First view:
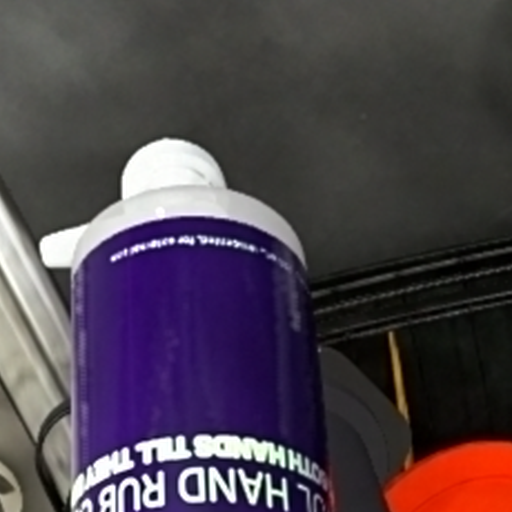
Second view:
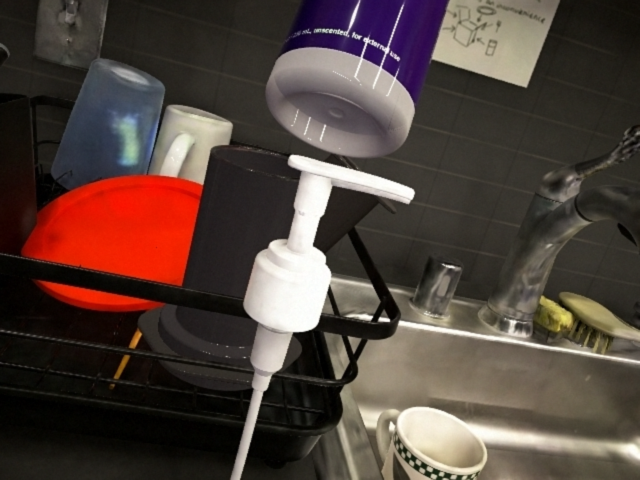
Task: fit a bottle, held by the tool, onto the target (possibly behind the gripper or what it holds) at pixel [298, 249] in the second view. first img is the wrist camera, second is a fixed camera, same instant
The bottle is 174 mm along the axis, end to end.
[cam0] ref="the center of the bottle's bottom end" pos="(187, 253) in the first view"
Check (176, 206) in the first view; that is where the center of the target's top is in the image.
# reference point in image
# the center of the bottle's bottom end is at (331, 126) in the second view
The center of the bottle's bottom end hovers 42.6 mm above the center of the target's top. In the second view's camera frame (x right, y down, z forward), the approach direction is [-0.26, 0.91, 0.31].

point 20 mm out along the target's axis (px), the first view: (180, 225)
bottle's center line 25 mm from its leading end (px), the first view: (194, 348)
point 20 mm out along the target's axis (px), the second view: (313, 194)
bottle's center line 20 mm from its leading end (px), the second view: (350, 73)
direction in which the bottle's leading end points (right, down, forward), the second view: [-0.31, 0.91, -0.26]
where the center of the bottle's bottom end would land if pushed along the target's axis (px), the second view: (298, 248)
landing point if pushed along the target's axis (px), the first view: (178, 208)

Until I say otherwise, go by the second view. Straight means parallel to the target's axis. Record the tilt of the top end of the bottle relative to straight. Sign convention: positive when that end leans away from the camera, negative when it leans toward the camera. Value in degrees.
33°

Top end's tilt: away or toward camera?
away

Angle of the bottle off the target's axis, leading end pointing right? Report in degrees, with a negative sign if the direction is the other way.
-4

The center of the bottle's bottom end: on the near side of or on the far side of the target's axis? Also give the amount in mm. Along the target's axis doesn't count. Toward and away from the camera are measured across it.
1 mm to the far side

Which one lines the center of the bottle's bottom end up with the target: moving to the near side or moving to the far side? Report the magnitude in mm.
1 mm to the near side
